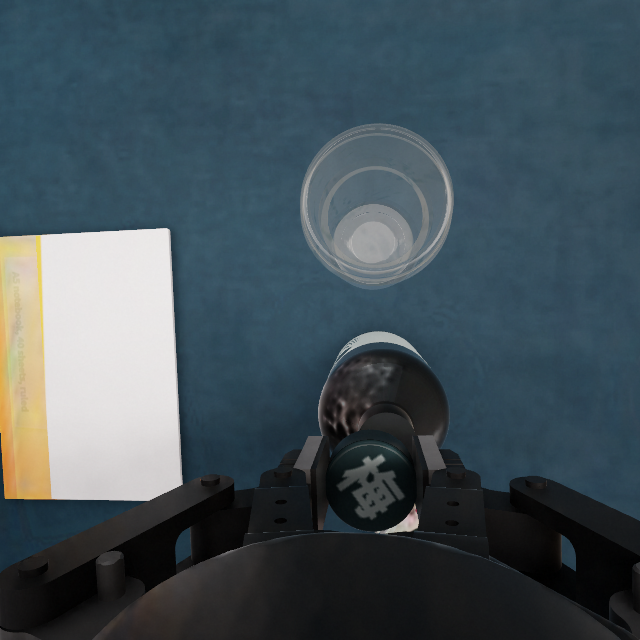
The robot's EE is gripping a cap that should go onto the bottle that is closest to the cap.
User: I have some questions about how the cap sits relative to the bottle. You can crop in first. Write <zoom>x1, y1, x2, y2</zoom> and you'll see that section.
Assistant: <zoom>270, 400, 450, 580</zoom>
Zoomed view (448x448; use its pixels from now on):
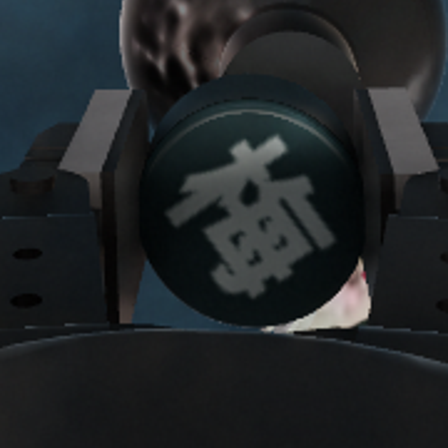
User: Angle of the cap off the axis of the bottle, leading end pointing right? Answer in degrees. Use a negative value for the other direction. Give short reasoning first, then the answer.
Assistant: Leading end at [251, 179]
10 mm back along its center line: [251, 203]
If it were straight, that would be at [252, 204]
The difference has a component of 0.8 px left
At about 7.65 px/mm, that's 0.8 / 7.65 = 0.1 mm
Its tail end leans asin(0.1 / 10) = 1° that way, so its leading end points right
Answer: 1
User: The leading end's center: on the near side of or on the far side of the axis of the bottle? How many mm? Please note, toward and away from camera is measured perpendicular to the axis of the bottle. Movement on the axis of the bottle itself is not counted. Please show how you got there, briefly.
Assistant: Leading end at [251, 179], bottle at [290, 104]
Gap along the axis ≈ 32.6 mm
Pushed straight on, it lands at [251, 113]
Its miss has a component of 7.2 px to the far side
Scale that way ≈ 6.08 px/mm
Offset = 7.2 / 6.08 = 1.2 mm
Answer: 1.2 mm to the far side
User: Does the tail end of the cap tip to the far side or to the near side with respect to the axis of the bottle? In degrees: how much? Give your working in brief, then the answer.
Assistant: Leading end at [251, 179]
10 mm back along its center line: [251, 203]
If it were straight, that would be at [252, 204]
The difference has a component of 1.0 px to the near side
At about 7.52 px/mm, that's 1.0 / 7.52 = 0.1 mm
Its tail end leans asin(0.1 / 10) = 1° that way, so its leading end points to the far side
Answer: 1° to the near side
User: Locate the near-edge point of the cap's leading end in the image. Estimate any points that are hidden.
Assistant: [244, 72]
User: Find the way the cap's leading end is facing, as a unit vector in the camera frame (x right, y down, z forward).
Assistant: [0.10, -0.03, 0.99]
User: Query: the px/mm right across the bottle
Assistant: 6.2
